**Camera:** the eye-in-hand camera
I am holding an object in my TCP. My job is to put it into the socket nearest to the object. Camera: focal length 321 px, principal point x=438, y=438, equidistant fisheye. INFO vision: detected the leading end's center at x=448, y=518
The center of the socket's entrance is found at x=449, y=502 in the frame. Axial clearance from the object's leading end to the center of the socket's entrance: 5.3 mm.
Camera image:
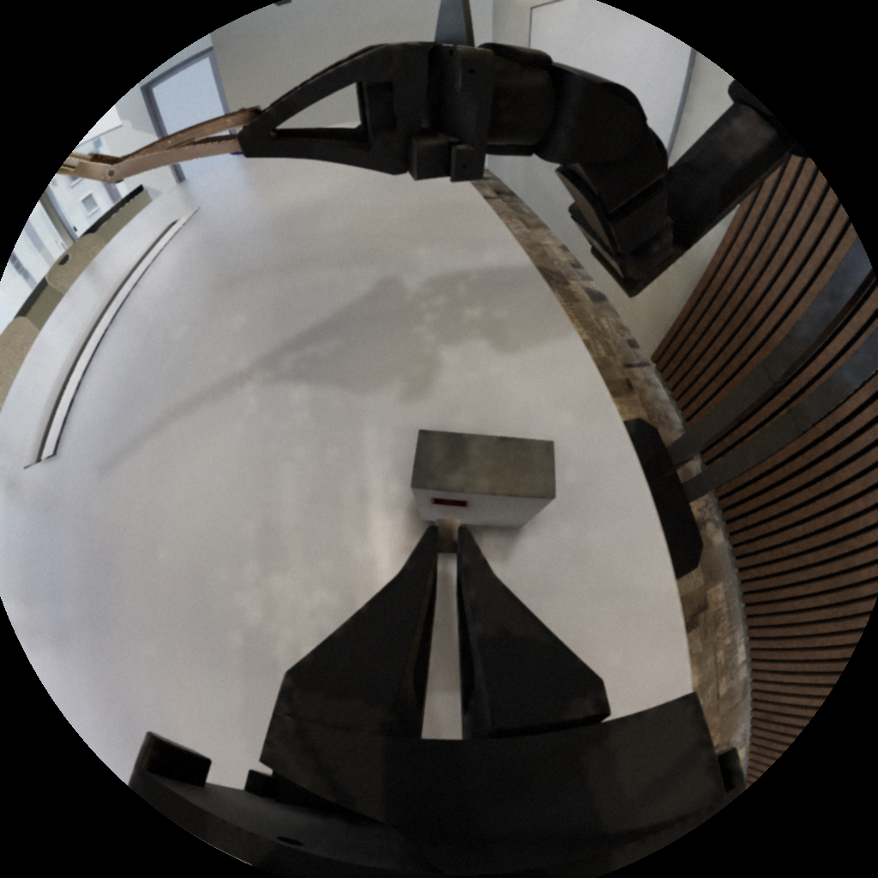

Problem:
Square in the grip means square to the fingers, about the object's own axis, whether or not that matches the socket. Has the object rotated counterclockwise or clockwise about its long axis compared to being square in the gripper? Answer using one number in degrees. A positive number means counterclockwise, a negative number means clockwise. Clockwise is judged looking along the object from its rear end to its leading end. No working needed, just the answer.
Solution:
0
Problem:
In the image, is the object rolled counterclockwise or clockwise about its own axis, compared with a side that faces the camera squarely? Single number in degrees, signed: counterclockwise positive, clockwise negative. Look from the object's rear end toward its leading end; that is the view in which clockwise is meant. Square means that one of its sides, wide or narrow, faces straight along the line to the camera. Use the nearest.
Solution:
0
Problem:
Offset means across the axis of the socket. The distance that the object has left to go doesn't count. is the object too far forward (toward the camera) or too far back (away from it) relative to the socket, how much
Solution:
too far back, 2.6 mm
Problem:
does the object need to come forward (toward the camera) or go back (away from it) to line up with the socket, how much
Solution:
forward, 2.6 mm
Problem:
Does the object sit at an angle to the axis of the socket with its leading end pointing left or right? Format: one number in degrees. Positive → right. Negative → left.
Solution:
-5
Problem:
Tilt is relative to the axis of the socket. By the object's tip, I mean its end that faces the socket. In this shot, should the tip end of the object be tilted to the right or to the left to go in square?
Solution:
It should be tilted to the right.
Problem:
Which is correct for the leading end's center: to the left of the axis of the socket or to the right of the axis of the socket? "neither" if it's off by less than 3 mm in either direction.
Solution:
neither
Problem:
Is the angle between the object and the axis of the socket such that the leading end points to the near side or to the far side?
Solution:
near side
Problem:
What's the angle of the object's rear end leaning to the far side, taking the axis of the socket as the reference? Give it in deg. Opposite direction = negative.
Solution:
16
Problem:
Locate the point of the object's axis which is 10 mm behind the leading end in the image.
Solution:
x=447, y=545
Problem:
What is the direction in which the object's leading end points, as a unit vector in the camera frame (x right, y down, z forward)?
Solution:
[0.02, -0.98, 0.18]
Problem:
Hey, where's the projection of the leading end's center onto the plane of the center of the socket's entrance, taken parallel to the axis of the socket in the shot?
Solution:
x=449, y=504
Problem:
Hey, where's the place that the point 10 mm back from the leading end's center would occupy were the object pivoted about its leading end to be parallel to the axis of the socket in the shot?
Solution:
x=445, y=545
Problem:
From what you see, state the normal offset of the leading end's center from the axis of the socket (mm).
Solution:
2.6 mm
